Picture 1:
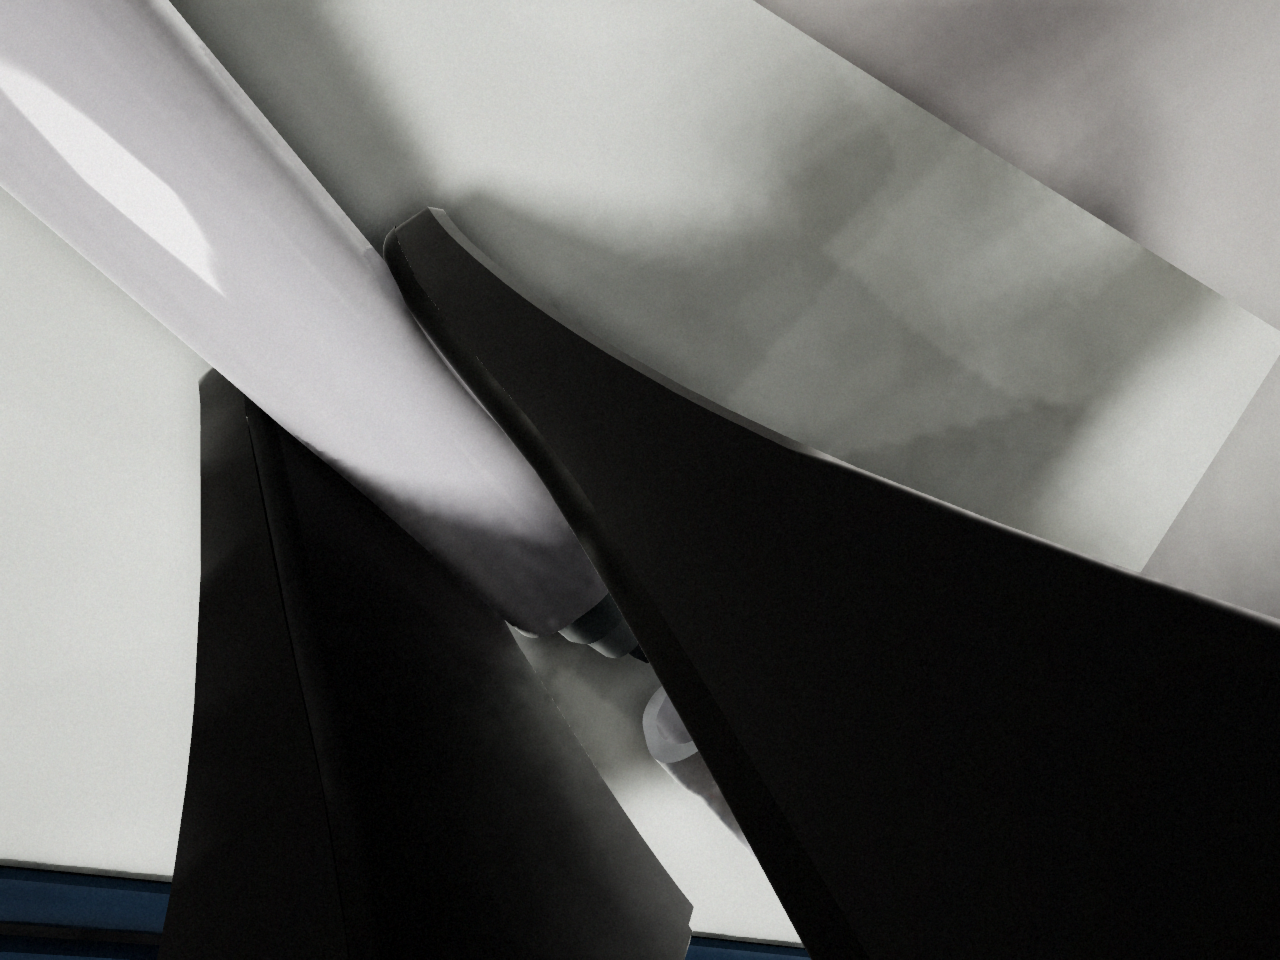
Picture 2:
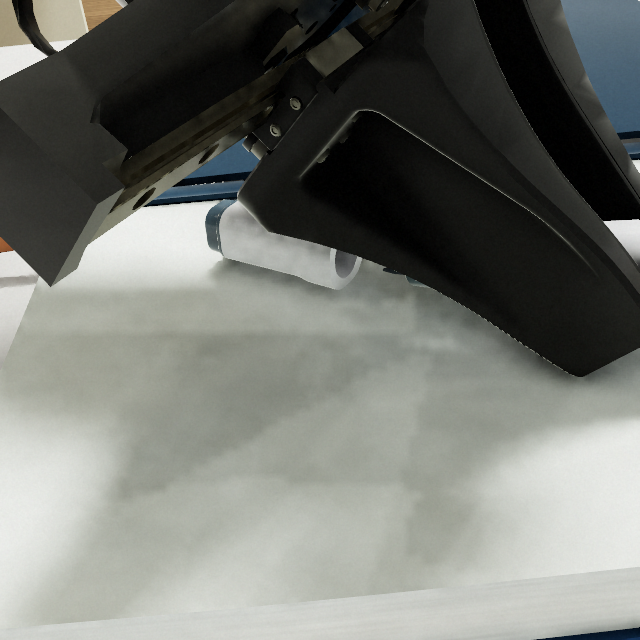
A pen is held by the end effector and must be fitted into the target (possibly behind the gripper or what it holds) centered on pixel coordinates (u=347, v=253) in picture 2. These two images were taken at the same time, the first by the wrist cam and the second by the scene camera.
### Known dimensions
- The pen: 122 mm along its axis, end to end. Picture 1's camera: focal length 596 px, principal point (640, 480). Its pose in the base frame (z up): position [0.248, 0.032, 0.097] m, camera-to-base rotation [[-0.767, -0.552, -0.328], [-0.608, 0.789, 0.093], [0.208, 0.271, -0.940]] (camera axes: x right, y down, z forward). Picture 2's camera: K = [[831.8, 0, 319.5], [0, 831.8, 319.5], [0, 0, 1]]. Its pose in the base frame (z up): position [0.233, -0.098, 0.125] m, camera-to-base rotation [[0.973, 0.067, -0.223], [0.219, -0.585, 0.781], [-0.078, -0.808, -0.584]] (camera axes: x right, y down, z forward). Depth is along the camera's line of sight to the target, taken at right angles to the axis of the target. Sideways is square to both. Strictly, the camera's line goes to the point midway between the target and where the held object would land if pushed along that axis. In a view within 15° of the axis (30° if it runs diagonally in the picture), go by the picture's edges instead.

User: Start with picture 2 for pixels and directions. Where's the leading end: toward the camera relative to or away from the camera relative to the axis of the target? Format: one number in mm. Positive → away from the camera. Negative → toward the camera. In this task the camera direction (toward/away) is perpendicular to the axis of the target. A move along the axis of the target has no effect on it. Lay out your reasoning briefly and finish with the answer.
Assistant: Picture 2: leading end at (383, 269), target at (347, 253)
Picture 1: leading end at (647, 661), target at (689, 707)
Let g be the gap along the axis, d the offset away from picture 2's camera, and s the offset downward in picture 2
s ≈ 1.7 mm
In picture 2 it looks 8.8 mm out along the axis: 0.9 g + 0.44 d = 8.8
In picture 1 it looks -0.3 mm across the axis (right is positive): -0.7 d + 0.72 s = -0.3
Solving: g = 8.7 mm, d = 2.2 mm
=> 2.2
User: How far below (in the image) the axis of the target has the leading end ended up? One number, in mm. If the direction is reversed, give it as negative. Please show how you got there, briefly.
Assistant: Leading end at (383, 269), target at (347, 253)
Gap along the axis ≈ 8.8 mm
Pushed straight in, it lands at (349, 262)
Its miss has a component of 7.5 px down in the image
Scale that way ≈ 4.35 px/mm
Offset = 7.5 / 4.35 = 1.7 mm
=> 1.7
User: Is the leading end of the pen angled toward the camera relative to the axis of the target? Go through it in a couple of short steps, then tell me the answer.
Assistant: If it were straight, the pen would be seen about 67° from end-on
It's seen about 59° from end-on
Its back end leans 67 - 59 = 8° toward the camera, so its leading end points away from the camera
=> No
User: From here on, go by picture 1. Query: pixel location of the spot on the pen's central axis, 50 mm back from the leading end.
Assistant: (400, 408)
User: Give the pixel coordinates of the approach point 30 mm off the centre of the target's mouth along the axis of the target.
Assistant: (566, 560)
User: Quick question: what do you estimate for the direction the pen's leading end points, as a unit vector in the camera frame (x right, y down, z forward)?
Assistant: [0.48, 0.66, 0.57]
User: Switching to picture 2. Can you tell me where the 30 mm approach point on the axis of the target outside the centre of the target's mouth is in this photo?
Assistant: (470, 281)
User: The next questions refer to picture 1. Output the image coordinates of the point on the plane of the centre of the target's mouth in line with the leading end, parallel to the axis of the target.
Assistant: (679, 699)
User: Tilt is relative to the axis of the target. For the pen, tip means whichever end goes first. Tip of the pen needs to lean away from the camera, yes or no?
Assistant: No
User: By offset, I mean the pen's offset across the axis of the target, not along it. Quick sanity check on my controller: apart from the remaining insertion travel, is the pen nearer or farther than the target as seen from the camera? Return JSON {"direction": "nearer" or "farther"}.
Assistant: {"direction": "farther"}
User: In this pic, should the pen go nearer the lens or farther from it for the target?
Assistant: Nearer
